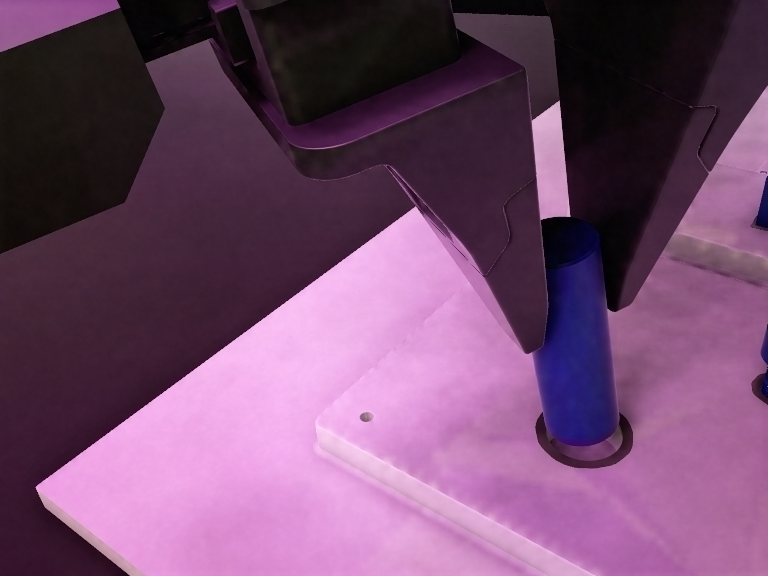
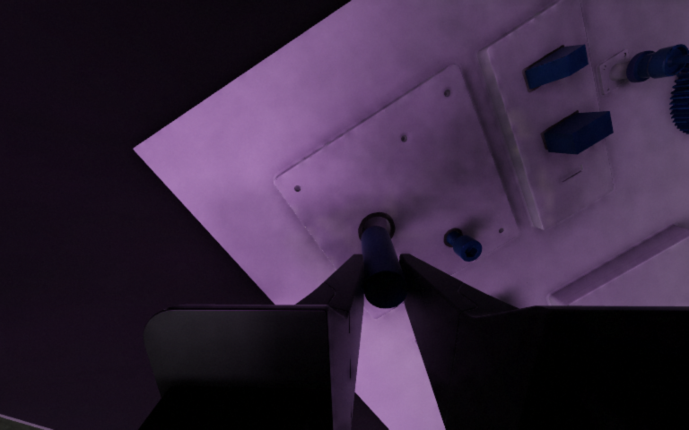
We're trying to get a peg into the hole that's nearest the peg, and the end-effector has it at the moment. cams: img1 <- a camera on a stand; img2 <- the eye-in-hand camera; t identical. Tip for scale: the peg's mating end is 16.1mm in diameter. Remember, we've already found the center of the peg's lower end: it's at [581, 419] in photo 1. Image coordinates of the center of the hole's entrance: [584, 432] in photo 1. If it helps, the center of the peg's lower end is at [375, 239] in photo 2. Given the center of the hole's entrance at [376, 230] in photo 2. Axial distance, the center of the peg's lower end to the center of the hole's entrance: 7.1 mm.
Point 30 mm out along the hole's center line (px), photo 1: [594, 330]
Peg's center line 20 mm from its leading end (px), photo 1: [572, 354]
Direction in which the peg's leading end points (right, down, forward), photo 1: [0.24, 0.77, 0.59]
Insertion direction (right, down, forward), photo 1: [0.07, 0.81, 0.58]
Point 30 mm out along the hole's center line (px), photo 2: [393, 254]
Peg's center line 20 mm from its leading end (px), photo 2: [378, 255]
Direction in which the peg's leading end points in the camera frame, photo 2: [0.04, -0.29, 0.96]
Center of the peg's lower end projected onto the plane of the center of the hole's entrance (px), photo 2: [372, 234]
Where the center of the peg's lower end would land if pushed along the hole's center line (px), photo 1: [579, 442]
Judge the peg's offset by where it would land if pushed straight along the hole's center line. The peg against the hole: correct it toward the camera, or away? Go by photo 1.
away
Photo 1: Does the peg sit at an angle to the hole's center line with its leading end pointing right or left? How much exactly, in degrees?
Right, 9 deg
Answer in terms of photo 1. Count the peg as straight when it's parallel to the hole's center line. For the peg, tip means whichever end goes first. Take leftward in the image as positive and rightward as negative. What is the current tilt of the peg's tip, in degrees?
-9°
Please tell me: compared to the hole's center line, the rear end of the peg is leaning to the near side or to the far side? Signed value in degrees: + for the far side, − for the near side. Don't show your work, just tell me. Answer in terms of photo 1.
-4
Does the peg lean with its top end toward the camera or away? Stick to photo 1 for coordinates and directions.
toward
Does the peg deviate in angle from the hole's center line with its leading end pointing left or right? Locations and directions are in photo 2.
Right
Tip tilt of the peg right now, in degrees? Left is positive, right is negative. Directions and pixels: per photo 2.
-10°
